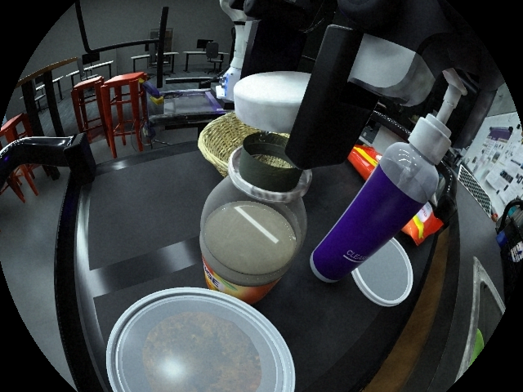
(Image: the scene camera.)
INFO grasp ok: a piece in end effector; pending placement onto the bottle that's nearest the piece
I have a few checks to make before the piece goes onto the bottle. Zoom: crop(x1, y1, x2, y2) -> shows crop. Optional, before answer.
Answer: crop(180, 10, 390, 220)
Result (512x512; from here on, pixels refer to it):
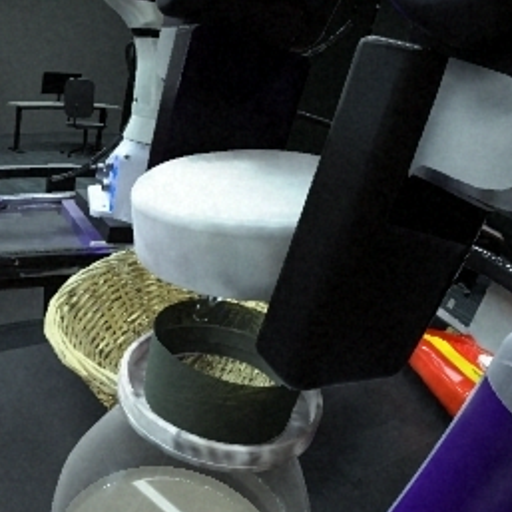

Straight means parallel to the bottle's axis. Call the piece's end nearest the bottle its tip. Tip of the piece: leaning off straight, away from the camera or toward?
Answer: Away

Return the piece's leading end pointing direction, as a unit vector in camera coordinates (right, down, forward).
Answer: [0.04, 0.62, 0.78]

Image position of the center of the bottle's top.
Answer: [227, 375]

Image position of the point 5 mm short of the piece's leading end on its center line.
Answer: [263, 205]

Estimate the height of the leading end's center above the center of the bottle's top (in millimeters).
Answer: 24

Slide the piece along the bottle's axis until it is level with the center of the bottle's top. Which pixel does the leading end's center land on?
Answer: [222, 375]

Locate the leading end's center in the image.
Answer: [262, 238]

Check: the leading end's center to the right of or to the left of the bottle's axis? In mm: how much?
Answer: 1 mm left

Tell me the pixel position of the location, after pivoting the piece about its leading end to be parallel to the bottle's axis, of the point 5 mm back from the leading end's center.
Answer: [272, 205]

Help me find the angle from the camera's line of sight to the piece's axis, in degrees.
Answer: 66

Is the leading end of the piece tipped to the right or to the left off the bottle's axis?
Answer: Right

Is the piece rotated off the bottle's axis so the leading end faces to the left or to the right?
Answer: Right
